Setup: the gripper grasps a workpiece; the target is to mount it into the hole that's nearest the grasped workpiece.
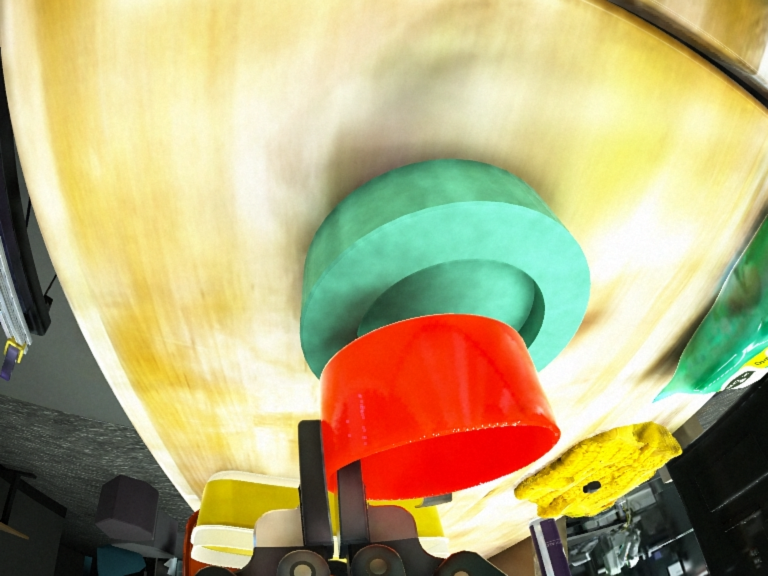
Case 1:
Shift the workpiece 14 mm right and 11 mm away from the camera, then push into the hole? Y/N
No. Swing the workpiece's tail end 7 deg towards the camera, pivoting on its leading end. Then make that move, and push it straight in.
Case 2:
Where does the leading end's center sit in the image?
(424, 375)
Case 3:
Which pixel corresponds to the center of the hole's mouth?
(454, 336)
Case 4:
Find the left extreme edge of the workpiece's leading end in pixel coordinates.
(326, 397)
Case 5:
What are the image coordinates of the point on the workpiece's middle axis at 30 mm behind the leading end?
(441, 458)
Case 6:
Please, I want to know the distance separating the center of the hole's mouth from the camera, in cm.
15.8 cm
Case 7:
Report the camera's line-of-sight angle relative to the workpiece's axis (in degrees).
62 deg
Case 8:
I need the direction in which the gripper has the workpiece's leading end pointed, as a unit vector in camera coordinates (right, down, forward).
[-0.13, -0.74, 0.66]
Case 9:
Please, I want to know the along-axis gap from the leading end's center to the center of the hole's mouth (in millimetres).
22 mm
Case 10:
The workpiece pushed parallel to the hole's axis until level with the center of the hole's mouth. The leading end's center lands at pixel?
(413, 329)
